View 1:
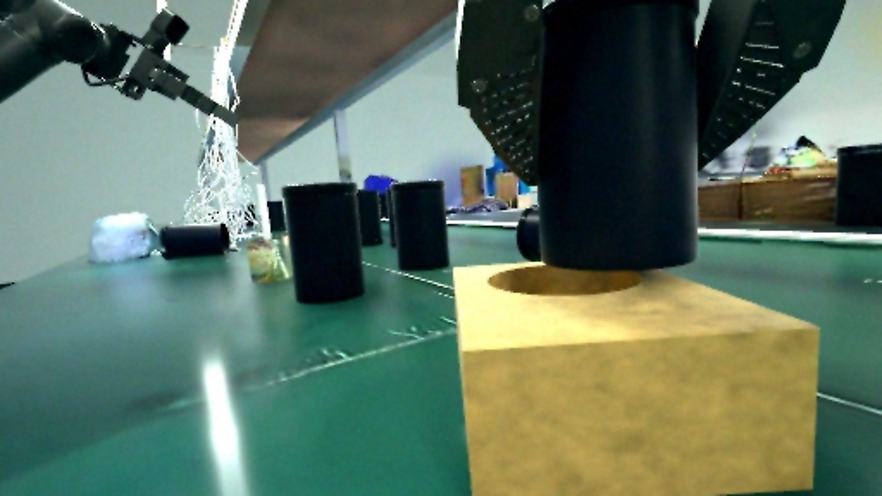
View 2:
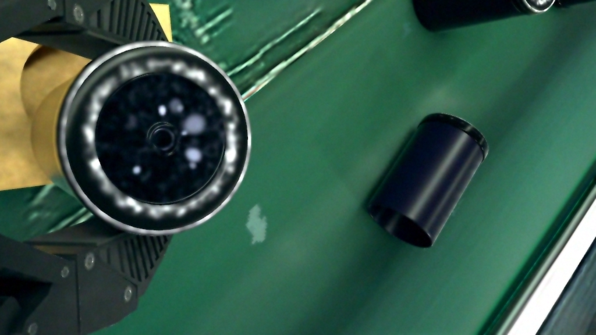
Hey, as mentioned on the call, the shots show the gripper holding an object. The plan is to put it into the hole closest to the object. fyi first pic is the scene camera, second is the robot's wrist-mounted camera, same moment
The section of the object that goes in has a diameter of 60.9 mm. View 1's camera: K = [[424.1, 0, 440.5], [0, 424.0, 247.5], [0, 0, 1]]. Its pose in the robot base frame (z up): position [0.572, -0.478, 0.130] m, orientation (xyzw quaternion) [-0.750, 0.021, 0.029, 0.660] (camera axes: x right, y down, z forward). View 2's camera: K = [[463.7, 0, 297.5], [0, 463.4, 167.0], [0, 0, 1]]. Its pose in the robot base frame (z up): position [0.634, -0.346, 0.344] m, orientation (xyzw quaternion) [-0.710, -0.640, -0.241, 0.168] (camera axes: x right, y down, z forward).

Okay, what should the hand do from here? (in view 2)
Move the object 1.6 mm left and 22.7 mm up in the image. Then guide it straight in.
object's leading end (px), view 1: (614, 258)
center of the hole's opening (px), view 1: (561, 277)
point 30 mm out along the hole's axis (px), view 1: (559, 207)
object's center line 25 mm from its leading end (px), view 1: (612, 199)
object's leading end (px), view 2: (100, 137)
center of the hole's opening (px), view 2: (92, 92)
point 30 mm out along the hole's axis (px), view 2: (105, 88)
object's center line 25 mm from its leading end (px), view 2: (112, 138)
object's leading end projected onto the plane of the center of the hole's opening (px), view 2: (98, 137)
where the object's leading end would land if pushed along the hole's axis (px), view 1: (615, 274)
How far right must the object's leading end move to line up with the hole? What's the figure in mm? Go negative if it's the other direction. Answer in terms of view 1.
-21.7
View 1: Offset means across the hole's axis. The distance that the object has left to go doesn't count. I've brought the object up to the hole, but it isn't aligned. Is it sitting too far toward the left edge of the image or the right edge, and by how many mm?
The right edge, 21.7 mm
